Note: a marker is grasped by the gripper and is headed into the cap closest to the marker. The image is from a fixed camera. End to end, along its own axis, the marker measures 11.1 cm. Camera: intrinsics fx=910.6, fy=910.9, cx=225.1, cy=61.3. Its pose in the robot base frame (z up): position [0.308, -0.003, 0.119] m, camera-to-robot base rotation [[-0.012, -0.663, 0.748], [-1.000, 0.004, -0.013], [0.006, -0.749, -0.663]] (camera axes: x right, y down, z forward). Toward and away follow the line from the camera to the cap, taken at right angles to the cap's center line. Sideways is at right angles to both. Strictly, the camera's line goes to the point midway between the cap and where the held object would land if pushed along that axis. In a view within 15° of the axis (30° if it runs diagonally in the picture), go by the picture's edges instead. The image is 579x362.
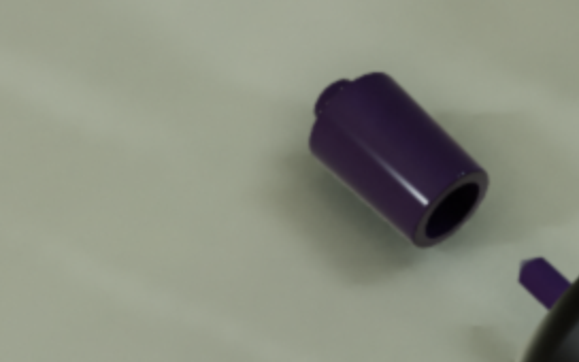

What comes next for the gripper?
It's lined up and straight, so push it straight in.

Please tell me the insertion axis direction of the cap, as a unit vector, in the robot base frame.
[0.84, 0.55, 0.01]

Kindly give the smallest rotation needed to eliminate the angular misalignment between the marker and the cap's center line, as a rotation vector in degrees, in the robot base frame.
[0, -1, 1]

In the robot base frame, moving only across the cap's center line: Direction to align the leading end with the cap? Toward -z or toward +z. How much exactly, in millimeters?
-z, 1.5 mm

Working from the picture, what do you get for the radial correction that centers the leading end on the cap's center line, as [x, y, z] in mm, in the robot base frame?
[-0.3, 0.5, -1.5]

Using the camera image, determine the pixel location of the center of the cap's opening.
(452, 210)

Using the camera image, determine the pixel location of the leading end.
(520, 260)

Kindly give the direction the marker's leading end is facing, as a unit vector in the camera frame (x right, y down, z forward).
[-0.54, -0.56, 0.63]

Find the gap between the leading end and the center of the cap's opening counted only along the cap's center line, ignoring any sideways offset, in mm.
12.8 mm

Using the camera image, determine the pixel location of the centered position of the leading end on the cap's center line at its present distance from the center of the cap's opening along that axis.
(515, 268)

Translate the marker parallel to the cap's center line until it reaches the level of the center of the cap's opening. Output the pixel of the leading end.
(457, 202)
